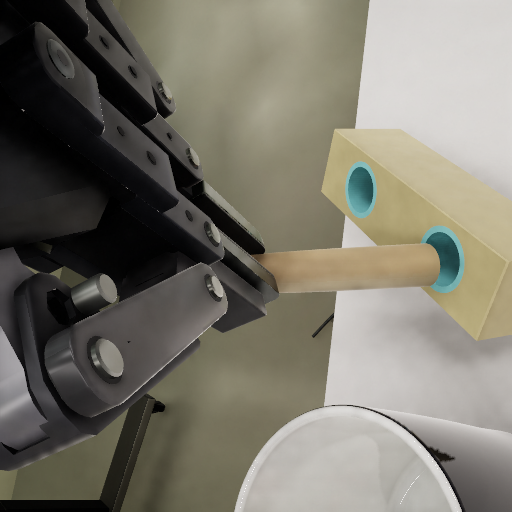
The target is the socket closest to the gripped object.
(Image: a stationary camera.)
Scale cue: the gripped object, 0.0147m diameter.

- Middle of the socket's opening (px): (440, 259)
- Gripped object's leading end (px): (425, 265)
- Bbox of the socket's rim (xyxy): [422, 232, 459, 286]
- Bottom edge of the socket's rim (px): (443, 286)
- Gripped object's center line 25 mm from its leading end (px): (363, 268)
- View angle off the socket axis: 50 degrees
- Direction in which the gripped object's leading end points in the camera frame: [0.92, -0.04, 0.40]
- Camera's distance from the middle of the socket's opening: 22.0 cm
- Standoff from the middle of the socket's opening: 5.6 mm
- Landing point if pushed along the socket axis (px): (438, 263)
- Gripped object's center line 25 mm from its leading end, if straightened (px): (363, 271)
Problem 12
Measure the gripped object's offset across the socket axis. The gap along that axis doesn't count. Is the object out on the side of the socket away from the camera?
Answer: Yes
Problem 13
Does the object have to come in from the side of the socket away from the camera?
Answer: Yes
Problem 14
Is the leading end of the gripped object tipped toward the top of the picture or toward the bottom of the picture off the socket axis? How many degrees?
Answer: Down, 3 degrees
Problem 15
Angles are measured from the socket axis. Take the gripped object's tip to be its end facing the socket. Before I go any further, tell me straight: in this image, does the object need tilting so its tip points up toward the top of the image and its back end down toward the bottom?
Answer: Yes
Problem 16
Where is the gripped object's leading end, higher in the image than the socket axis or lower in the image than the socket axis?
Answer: Lower
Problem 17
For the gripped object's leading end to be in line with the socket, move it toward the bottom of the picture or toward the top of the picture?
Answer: Up
